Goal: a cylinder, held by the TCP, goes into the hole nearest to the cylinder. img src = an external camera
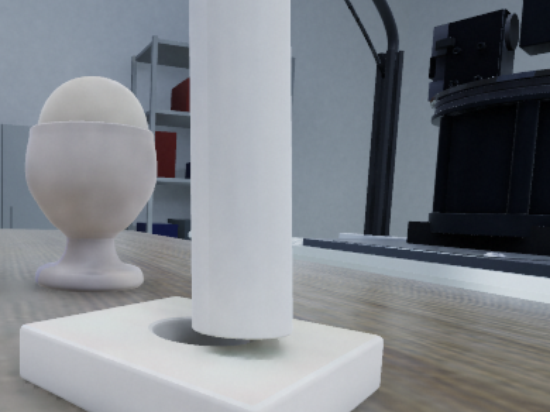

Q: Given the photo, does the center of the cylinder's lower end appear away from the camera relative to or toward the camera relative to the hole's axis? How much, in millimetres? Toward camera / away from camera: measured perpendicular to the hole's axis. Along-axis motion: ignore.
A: 7.2 mm toward
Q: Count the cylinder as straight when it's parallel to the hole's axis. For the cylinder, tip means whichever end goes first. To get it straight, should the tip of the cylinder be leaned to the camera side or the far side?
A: Lean it 4.2° to the far side.
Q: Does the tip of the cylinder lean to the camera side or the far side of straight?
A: It leans to the camera side, by 4.2°.
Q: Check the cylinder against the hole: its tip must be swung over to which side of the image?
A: Left
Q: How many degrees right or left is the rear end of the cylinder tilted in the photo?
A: 2.2° left.
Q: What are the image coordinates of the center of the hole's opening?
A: (203, 329)
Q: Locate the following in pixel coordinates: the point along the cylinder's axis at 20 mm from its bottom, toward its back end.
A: (242, 198)
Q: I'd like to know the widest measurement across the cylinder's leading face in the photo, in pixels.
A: 101
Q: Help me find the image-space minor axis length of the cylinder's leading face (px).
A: 18
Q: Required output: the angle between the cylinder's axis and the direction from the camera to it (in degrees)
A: 79.8
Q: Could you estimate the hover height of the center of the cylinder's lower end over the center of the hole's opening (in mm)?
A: 2.3
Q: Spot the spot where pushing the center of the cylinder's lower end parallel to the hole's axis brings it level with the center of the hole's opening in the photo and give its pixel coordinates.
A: (240, 344)
